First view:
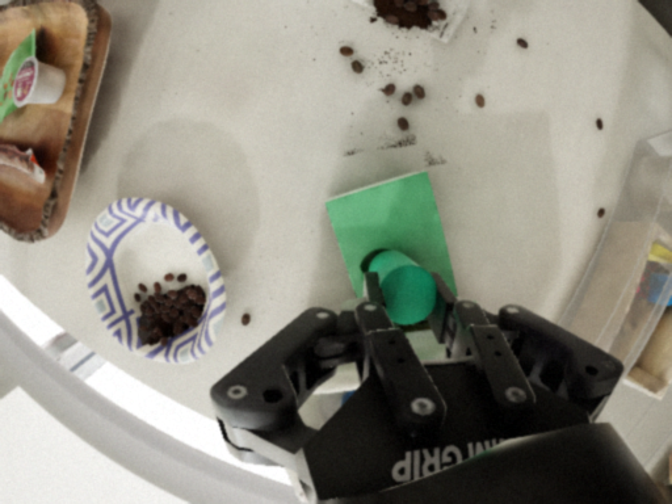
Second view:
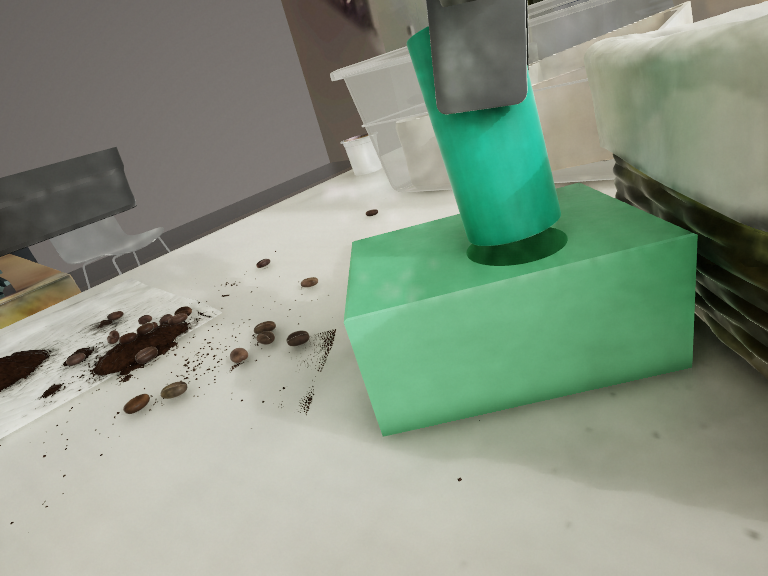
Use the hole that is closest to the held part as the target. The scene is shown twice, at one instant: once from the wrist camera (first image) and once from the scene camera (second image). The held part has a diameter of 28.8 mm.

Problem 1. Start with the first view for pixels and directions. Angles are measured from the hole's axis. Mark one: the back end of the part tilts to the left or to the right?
right

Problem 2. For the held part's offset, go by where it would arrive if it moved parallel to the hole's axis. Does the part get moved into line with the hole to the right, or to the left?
left

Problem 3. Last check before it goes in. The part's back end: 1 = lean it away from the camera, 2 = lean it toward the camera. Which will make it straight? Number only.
1

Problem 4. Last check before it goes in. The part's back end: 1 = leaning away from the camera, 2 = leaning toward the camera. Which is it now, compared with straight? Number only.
2

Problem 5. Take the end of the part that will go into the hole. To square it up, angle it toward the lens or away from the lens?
Toward the lens
